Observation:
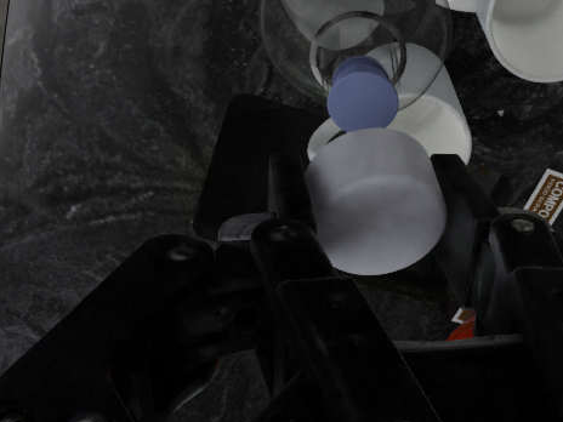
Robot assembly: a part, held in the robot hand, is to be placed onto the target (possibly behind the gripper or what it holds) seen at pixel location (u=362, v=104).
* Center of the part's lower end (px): [368, 180]
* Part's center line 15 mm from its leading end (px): [379, 223]
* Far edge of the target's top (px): [364, 136]
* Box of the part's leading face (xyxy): [303, 127, 431, 227]
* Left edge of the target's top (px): [326, 107]
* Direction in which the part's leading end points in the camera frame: [-0.02, -0.64, 0.77]
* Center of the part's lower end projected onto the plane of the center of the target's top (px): [363, 110]
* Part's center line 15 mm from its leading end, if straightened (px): [370, 217]
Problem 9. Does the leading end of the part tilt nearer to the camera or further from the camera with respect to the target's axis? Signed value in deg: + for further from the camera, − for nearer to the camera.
-7.1
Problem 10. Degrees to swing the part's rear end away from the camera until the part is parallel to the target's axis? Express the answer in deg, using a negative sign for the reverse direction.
-7.1
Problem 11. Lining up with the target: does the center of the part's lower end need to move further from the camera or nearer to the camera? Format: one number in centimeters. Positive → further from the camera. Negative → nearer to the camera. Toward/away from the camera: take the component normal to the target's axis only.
-0.19
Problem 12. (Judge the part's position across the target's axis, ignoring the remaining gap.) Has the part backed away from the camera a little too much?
Yes
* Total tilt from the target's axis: 10.5°
